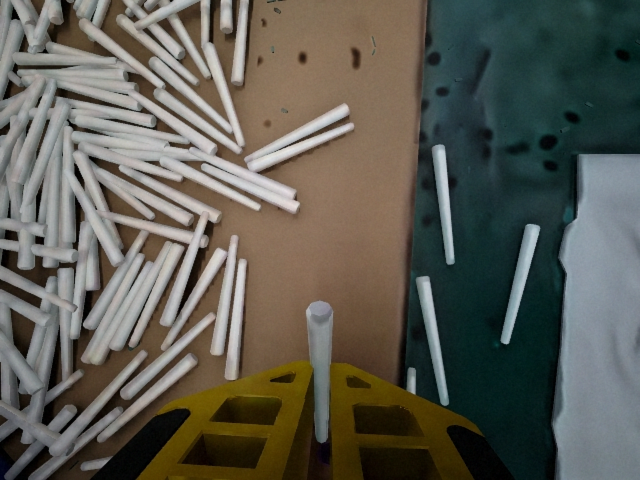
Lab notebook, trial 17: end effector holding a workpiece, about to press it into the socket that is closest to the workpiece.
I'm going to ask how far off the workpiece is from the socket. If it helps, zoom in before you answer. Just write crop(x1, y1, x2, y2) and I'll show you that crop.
crop(240, 330, 380, 470)
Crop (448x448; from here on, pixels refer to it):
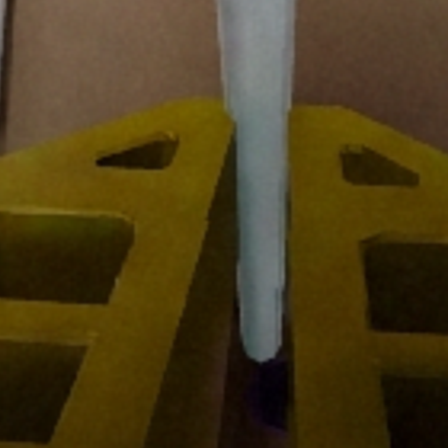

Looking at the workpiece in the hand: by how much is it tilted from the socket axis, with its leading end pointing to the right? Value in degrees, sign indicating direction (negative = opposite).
0

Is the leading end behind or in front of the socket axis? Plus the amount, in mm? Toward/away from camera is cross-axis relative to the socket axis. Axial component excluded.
behind, 4 mm

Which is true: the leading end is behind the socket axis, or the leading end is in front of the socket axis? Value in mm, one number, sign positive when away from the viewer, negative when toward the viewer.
4

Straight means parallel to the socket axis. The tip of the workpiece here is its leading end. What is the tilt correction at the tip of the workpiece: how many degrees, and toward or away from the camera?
5° toward the camera

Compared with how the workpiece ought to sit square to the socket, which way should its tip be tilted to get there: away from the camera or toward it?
Toward it

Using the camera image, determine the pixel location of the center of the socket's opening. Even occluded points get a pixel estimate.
(285,395)

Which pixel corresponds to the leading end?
(261,347)

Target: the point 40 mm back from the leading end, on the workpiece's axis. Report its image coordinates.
(257,47)

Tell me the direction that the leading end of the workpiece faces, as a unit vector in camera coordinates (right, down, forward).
[0.01, 0.84, 0.54]

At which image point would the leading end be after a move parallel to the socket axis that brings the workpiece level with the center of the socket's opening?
(261,354)

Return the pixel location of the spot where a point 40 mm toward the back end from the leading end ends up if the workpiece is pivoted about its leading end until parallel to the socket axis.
(254,11)

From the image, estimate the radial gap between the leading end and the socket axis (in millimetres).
4 mm
